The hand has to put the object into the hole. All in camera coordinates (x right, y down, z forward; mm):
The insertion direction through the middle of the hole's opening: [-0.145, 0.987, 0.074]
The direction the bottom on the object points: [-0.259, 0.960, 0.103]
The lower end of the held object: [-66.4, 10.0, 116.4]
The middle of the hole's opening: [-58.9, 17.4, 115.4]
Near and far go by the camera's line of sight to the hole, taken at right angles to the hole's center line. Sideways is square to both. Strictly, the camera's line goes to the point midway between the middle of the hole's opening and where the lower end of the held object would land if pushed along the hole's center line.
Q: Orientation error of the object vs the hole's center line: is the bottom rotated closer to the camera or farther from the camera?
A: Farther
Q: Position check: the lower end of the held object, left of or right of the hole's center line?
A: Left
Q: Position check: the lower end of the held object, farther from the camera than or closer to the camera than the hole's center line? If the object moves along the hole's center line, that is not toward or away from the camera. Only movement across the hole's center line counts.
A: Farther
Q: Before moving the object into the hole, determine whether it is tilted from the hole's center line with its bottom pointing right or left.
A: Left
